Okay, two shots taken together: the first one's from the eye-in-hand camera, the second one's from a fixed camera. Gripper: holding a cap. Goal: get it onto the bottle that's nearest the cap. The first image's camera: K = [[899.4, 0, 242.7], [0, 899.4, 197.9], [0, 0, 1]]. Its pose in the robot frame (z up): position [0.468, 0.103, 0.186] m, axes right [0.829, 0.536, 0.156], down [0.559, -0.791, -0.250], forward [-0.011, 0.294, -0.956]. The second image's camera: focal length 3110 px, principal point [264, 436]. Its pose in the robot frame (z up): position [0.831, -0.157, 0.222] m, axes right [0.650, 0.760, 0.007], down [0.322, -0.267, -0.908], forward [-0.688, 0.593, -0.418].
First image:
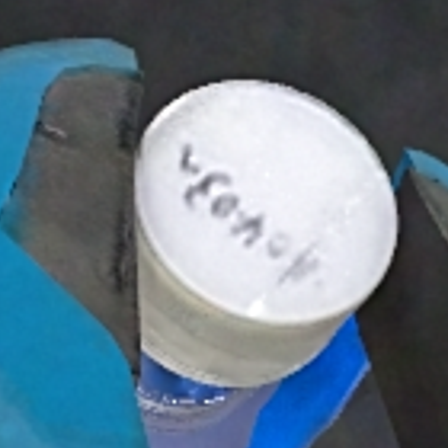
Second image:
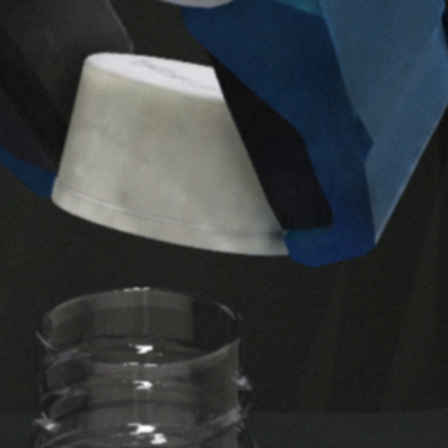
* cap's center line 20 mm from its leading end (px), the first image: [263, 204]
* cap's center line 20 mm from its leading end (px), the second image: [201, 100]
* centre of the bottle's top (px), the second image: [139, 323]
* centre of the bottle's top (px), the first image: [188, 311]
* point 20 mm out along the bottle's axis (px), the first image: [201, 294]
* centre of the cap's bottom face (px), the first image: [226, 263]
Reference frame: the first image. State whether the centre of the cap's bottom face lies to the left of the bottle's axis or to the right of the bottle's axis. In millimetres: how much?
right, 4.4 mm
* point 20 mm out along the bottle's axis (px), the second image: [138, 206]
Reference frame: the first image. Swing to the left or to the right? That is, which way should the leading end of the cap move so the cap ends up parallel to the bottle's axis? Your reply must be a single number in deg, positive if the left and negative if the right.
-7
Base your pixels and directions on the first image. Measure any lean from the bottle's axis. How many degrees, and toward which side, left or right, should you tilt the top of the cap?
7 degrees, left
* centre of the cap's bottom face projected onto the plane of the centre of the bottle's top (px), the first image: [213, 279]
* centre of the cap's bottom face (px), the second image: [176, 222]
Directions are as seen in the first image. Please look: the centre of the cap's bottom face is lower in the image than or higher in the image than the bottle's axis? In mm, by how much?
higher, 5.8 mm
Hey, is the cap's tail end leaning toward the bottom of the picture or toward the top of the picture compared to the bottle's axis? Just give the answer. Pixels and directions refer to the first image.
up
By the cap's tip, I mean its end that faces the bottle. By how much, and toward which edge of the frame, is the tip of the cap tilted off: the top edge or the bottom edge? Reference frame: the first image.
14° toward the bottom edge
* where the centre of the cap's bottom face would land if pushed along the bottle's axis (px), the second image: [177, 313]
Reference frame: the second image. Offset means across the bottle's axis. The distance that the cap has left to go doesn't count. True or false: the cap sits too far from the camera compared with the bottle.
True
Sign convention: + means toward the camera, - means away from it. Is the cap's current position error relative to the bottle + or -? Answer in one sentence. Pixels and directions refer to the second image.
The error is -.
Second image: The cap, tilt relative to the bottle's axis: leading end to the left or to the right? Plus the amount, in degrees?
left, 12°
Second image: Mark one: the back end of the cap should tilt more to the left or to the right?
left
